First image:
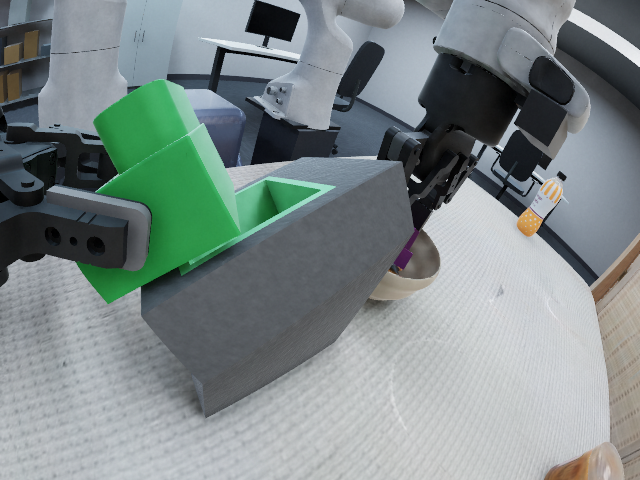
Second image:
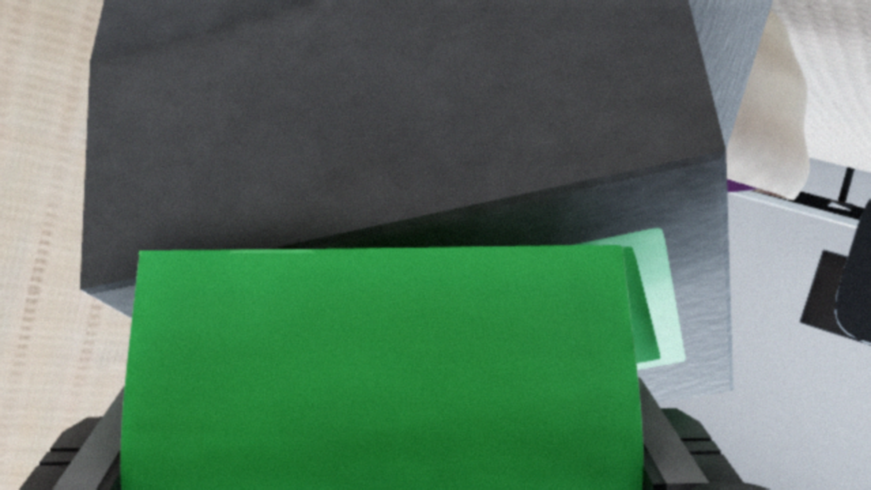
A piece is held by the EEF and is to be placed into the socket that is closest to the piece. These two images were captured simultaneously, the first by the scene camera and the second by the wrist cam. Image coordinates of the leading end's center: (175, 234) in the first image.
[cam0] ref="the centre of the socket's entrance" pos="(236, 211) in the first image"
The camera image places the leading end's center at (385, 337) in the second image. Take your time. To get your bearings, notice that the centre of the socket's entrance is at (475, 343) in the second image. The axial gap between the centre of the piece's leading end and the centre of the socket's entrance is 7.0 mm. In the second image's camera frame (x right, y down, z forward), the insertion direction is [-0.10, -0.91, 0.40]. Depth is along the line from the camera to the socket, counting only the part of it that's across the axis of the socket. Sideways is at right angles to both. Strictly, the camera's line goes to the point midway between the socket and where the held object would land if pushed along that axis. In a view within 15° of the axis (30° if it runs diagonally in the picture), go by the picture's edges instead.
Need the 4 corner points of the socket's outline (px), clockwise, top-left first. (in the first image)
(174, 228), (265, 179), (322, 189), (190, 265)
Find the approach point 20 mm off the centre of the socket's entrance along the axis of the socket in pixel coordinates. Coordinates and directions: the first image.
(220, 175)
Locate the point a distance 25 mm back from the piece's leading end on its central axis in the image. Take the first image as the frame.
(147, 187)
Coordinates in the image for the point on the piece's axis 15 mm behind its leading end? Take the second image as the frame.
(385, 431)
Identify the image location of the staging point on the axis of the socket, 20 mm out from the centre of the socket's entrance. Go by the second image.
(488, 450)
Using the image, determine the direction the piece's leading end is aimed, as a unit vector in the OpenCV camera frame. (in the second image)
[-0.03, -0.89, 0.45]
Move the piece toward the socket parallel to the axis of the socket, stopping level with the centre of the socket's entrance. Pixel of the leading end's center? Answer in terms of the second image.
(381, 296)
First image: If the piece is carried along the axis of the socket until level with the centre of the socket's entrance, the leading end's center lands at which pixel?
(183, 247)
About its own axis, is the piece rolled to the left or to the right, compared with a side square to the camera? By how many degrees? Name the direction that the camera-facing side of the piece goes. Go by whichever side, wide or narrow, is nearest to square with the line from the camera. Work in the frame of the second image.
1 deg left
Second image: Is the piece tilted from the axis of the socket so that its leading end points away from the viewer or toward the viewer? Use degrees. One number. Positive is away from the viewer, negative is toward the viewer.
3
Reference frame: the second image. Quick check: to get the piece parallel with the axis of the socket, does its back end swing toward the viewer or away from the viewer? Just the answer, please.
away
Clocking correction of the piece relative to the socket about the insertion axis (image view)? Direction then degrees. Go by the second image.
CCW 18 deg
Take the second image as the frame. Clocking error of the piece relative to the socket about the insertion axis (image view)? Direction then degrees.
CW 18 deg
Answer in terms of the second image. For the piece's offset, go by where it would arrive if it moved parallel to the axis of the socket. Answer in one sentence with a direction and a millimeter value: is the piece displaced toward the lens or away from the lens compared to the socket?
It is displaced 29.1 mm toward the lens.
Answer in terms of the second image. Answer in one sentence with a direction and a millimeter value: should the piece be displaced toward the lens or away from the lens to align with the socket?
It should be displaced 29.1 mm away from the lens.
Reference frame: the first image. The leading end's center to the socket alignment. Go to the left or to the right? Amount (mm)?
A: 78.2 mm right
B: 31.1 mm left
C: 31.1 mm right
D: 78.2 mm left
C
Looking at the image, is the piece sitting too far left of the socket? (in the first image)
Yes
